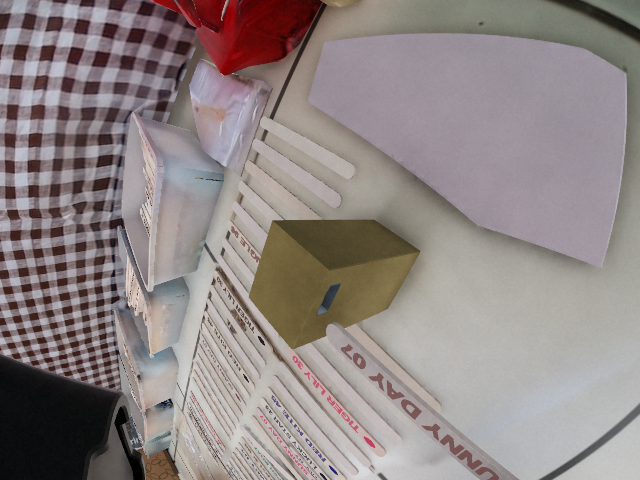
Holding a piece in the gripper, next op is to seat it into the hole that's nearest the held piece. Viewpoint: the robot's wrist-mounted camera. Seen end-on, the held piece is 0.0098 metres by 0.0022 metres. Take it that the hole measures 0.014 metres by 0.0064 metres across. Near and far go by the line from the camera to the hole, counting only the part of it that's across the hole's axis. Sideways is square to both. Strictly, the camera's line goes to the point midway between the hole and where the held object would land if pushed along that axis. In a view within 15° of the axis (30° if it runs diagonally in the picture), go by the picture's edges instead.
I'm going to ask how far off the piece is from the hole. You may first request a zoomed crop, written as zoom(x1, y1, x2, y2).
zoom(270, 250, 430, 410)
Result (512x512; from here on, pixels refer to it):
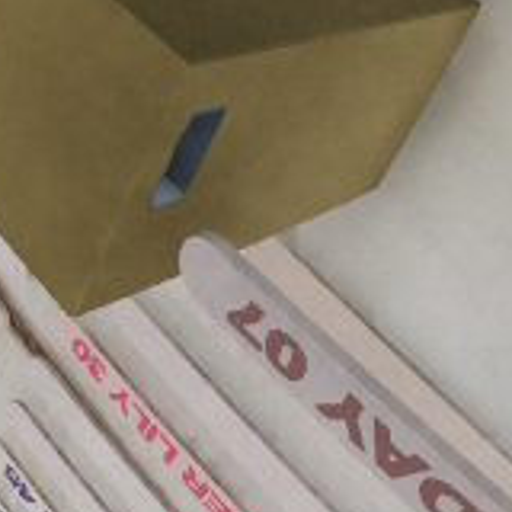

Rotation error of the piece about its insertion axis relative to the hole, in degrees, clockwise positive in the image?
-12

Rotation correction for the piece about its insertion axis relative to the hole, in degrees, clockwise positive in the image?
+12

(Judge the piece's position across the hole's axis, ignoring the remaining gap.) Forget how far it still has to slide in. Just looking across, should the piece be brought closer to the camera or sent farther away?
closer

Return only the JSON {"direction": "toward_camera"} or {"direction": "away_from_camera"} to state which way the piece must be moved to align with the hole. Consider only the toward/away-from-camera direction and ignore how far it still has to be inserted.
{"direction": "toward_camera"}

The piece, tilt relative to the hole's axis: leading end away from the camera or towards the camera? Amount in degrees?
Away, 4 degrees
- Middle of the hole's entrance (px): [186, 159]
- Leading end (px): [186, 246]
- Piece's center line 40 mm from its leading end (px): [443, 489]
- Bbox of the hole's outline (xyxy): [147, 107, 227, 208]
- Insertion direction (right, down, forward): [-0.64, -0.52, 0.56]
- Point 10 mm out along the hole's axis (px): [245, 213]
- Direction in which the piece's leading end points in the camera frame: [-0.62, -0.48, 0.62]

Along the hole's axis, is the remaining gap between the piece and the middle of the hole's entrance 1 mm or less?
No
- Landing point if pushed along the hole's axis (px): [146, 207]
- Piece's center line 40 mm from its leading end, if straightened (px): [444, 491]
